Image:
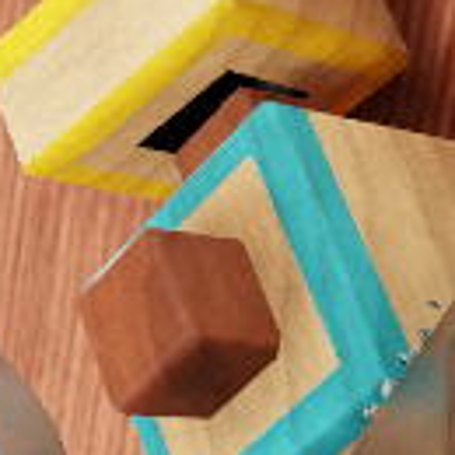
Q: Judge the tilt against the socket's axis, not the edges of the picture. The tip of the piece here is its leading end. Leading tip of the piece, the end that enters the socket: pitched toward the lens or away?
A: Away
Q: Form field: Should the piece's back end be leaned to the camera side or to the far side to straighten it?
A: The back end should be leaned 5° to the far side.
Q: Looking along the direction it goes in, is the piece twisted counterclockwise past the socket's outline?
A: Yes.
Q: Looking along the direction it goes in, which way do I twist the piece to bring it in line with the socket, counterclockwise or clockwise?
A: Twist it 7° clockwise.
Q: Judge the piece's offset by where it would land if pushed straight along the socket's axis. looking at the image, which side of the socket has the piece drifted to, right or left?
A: right
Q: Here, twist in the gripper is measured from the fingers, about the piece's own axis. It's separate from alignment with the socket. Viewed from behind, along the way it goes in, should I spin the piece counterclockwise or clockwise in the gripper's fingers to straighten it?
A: clockwise
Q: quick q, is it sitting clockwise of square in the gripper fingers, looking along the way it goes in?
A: no
